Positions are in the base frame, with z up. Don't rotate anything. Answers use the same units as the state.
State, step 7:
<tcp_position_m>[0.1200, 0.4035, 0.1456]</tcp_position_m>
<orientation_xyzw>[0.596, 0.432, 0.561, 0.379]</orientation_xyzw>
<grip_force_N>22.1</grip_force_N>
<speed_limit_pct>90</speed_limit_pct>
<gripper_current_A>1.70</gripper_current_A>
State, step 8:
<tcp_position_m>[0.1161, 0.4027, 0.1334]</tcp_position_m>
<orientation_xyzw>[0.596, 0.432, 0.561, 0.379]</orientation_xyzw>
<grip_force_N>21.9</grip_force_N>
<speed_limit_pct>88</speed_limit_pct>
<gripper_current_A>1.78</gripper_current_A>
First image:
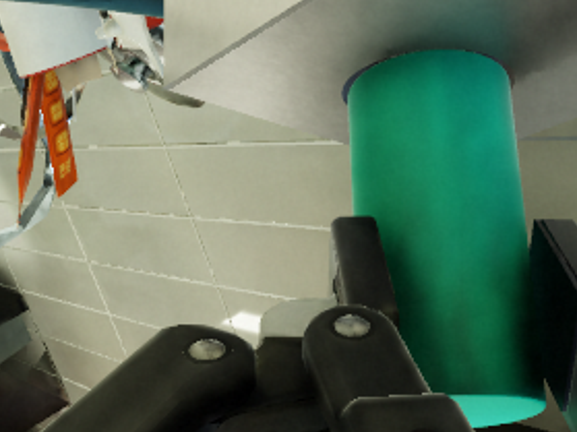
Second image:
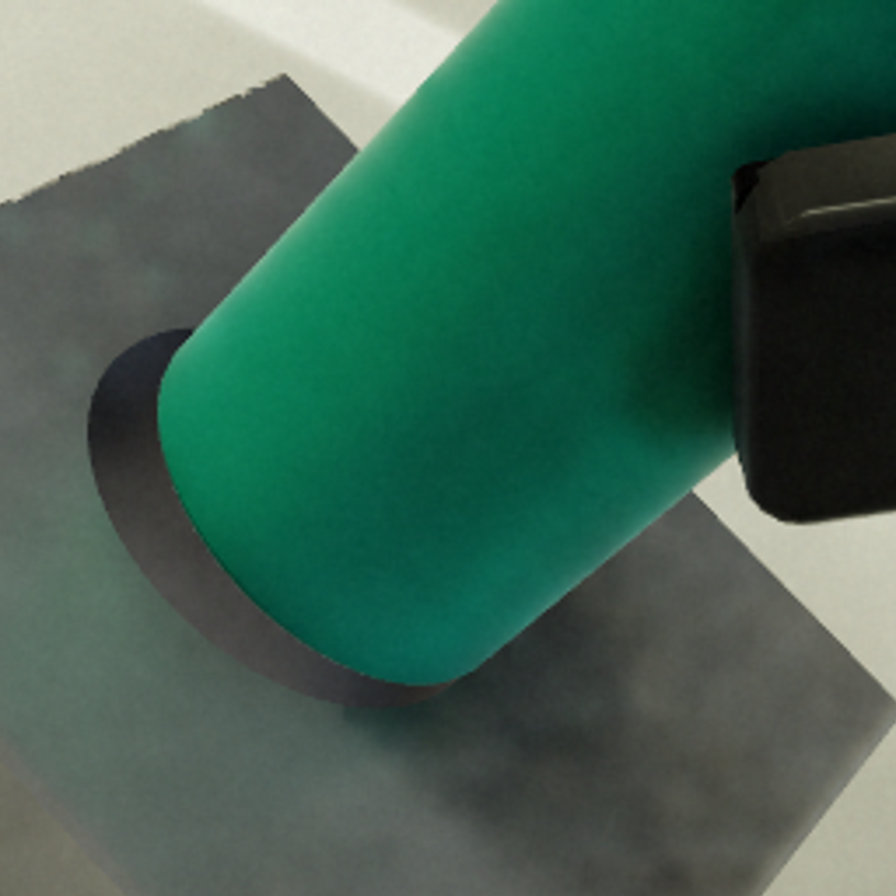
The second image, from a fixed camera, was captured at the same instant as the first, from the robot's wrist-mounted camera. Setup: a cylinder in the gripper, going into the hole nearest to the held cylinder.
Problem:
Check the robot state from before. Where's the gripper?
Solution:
[0.1161, 0.4027, 0.1334]
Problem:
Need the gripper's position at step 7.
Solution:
[0.1200, 0.4035, 0.1456]
